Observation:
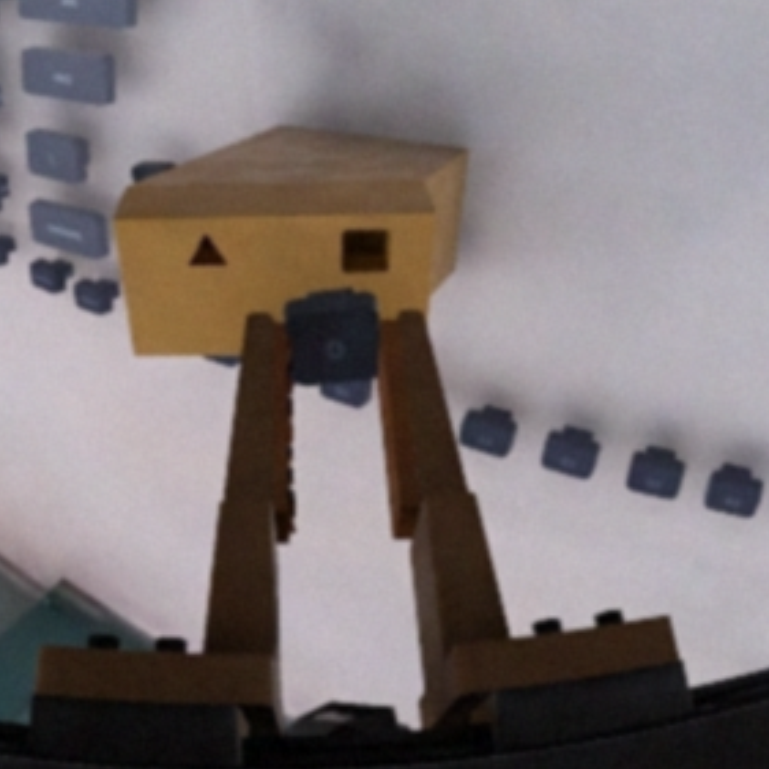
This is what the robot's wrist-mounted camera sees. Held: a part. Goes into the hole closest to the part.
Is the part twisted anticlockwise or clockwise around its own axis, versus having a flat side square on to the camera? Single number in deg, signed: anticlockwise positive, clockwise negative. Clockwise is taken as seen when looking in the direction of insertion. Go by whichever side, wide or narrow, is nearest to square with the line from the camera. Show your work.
Across its leading end, its midline runs from (308, 312) to (355, 307)
Square to the camera, that would run from (308, 312) to (355, 308)
So it's rolled about 2° anticlockwise
Final answer: 2
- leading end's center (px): (331, 310)
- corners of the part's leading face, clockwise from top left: (305, 292), (353, 287), (357, 326), (311, 332)
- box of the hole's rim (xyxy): [341, 229, 390, 272]
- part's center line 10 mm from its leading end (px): (334, 342)
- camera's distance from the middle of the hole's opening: 15.4 cm
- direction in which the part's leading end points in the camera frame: [-0.07, -0.49, 0.87]
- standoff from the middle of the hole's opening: 17.3 mm
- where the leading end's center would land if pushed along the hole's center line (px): (327, 261)
